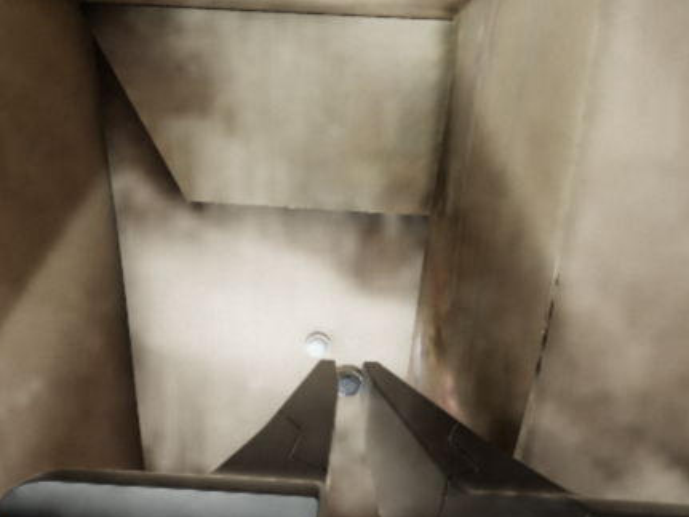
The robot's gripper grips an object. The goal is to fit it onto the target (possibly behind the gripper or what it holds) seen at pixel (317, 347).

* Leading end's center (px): [347, 377]
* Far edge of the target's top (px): [319, 358]
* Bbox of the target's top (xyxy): [305, 335, 330, 358]
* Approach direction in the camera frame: [0.01, -0.33, 0.94]
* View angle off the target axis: 27°
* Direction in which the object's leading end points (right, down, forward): [0.04, -0.42, 0.91]
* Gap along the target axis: 28.4 mm
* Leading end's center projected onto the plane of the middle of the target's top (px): [337, 333]
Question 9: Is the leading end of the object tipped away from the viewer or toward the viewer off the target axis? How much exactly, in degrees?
Can't tell exactly from this view: probably between 15° toward and 17° away. A closer look or another angle would help.
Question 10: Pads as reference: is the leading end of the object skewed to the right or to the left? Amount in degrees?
Hard to tell from this view: somewhere between 12° left and 15° right. A closer look or another angle would help.
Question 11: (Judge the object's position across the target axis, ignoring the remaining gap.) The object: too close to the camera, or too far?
Too close
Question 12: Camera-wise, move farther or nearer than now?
Farther
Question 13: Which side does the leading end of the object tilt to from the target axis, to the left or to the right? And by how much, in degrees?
Unclear from this view: probably between 21° left and 11° right. A closer look or another angle would help.
